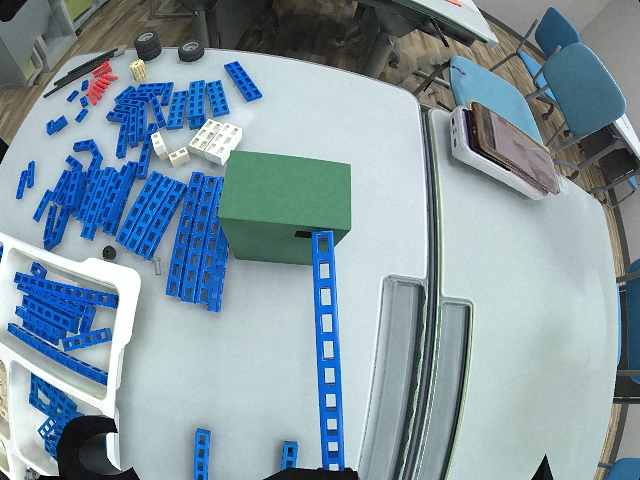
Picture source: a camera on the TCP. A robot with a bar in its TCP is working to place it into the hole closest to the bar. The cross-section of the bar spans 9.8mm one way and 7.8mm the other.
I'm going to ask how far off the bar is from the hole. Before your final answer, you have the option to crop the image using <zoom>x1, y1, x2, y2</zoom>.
<zoom>270, 210, 380, 320</zoom>
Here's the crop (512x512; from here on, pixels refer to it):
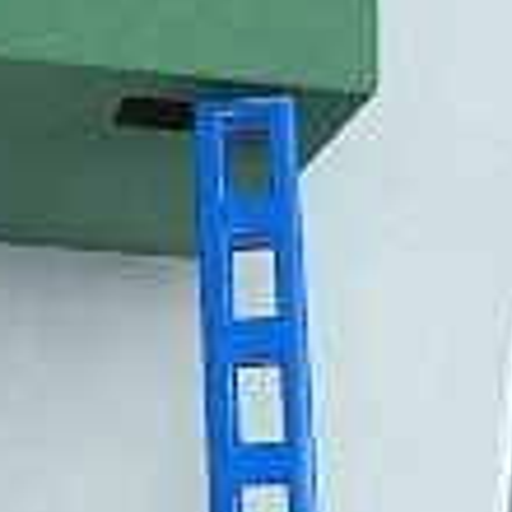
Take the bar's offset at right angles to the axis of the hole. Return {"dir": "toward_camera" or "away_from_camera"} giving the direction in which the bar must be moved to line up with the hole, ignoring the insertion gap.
{"dir": "away_from_camera"}
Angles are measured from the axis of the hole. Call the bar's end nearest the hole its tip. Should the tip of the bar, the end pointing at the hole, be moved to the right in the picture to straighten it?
Yes
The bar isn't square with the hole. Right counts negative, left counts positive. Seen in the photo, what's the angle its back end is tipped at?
-5°
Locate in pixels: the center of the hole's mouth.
[175, 116]
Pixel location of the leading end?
[245, 110]
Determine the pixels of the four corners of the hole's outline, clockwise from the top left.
[123, 95], [242, 106], [223, 135], [112, 125]
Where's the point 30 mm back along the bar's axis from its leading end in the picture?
[260, 413]
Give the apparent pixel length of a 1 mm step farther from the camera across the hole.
3.0
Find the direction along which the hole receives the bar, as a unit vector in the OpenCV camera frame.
[0.03, -0.95, 0.30]
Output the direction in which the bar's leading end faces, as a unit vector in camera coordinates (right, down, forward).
[-0.05, -0.95, 0.30]
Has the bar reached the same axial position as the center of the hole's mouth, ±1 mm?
yes
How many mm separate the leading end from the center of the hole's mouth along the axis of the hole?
0.9 mm
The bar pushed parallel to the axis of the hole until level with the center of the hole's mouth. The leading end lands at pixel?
[245, 101]
